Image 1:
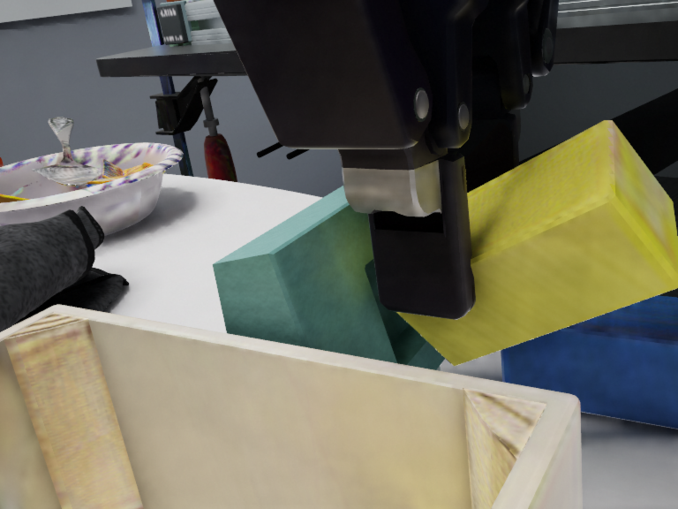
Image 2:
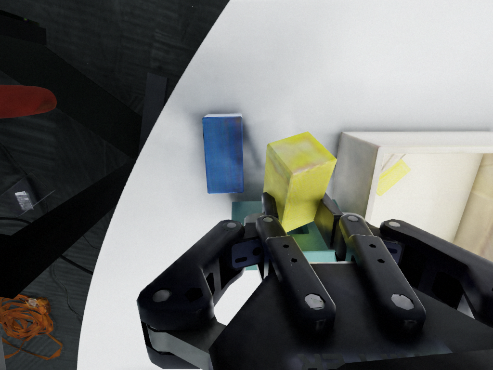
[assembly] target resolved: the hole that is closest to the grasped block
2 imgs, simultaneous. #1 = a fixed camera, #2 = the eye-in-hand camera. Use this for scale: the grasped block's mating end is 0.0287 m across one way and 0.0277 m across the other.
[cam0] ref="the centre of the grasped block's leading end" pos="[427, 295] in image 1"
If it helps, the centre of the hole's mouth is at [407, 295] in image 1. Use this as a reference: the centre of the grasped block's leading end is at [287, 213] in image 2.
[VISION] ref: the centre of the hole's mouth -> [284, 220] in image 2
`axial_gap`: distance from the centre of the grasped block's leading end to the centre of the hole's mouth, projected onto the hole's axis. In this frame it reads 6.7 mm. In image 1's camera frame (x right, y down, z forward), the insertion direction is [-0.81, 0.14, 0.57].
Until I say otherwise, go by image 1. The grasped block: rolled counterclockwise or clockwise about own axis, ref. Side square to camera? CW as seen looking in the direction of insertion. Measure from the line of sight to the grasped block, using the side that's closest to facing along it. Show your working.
Across its leading end, its midline runs from [392, 261] to [459, 327]
Square to the camera, that would run from [404, 247] to [449, 344]
So it's rolled about 35° counterclockwise
Answer: counterclockwise
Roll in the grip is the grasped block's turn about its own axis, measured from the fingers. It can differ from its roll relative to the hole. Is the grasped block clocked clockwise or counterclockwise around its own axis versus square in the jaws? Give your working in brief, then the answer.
Across its leading end, its midline runs from [392, 261] to [459, 327]
Square in the fingers, that would run from [399, 249] to [453, 340]
So it's rolled about 24° counterclockwise
Answer: counterclockwise
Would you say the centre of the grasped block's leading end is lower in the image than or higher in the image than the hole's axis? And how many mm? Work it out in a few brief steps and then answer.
Leading end at [427, 295], hole at [407, 295]
Gap along the axis ≈ 6.7 mm
Pushed straight in, it lands at [404, 298]
Its miss has a component of 2.7 px down in the image
Scale that way ≈ 3.77 px/mm
Offset = 2.7 / 3.77 = 0.7 mm
Answer: lower, 0.7 mm
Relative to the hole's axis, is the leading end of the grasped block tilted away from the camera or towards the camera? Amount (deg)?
away, 5 degrees
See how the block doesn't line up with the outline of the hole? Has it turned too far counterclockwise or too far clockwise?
counterclockwise
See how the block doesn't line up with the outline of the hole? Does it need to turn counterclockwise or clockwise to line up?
clockwise
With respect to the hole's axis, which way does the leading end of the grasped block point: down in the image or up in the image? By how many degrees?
down, 14 degrees
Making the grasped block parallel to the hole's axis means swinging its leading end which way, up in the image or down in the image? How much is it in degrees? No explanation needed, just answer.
up, 14 degrees
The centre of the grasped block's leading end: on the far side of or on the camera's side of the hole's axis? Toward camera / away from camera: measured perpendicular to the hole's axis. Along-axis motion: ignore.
camera's side
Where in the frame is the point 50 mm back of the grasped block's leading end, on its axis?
[605, 215]
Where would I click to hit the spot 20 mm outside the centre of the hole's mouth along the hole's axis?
[476, 286]
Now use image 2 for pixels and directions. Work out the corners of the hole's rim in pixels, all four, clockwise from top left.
[262, 207], [300, 207], [309, 233], [265, 234]
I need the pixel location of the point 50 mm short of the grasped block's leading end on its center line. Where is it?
[298, 163]
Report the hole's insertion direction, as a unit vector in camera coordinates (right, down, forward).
[0.01, 0.83, 0.56]
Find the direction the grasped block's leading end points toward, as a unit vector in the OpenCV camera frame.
[0.01, 0.66, 0.75]
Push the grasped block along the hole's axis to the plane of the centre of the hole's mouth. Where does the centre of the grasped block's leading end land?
[287, 219]
